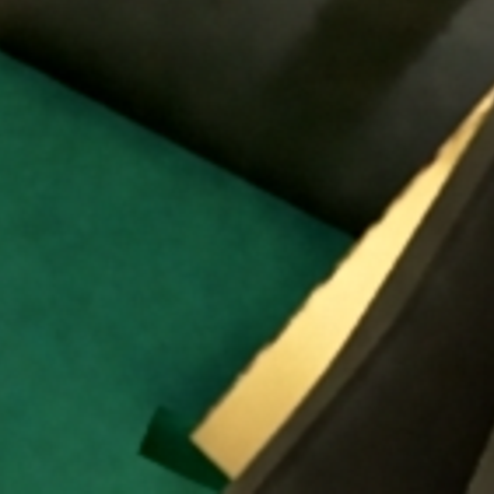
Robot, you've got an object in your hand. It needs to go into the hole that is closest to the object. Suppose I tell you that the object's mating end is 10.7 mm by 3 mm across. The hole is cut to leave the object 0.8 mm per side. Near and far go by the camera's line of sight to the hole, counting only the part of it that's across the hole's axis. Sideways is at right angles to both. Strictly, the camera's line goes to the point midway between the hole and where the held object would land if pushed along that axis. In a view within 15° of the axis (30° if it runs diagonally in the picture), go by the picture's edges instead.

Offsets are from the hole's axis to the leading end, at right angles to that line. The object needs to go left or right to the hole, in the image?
Left
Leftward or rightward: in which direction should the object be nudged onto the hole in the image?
Leftward
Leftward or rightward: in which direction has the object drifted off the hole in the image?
Rightward
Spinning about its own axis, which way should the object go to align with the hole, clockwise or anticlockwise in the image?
It should go anticlockwise.
